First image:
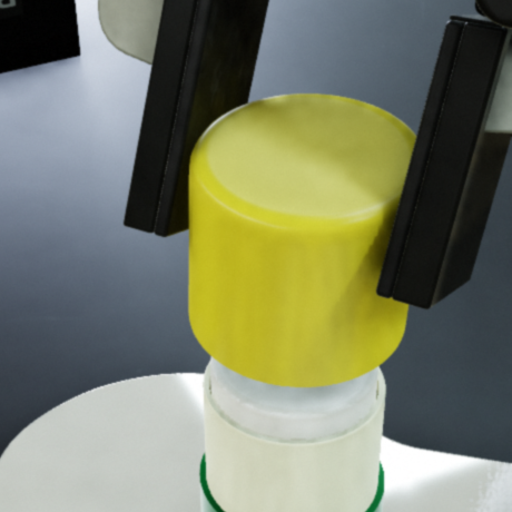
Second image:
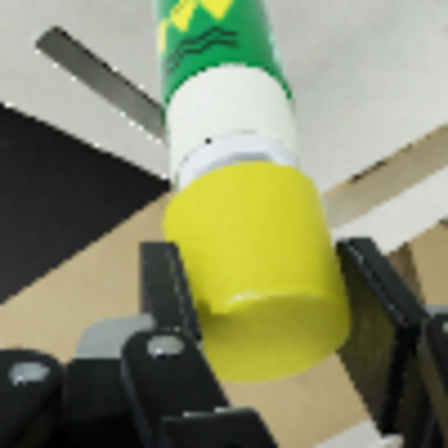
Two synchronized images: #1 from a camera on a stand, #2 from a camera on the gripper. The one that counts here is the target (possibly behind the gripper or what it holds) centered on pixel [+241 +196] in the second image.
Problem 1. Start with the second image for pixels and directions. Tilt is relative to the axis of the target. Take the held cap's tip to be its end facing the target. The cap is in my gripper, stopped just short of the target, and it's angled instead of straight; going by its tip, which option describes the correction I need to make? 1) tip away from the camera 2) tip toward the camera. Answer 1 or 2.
1

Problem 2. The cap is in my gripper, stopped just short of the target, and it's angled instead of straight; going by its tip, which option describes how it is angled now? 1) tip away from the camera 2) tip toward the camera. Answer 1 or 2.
2

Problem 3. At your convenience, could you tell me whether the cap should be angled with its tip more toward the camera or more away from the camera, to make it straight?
Away

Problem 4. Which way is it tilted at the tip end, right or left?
left

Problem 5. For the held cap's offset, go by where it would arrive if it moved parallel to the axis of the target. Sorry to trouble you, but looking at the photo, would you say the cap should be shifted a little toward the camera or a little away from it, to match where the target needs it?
away

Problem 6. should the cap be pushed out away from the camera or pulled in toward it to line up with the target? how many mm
pushed out away from the camera, 2.3 mm

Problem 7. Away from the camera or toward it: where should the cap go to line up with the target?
Away from it
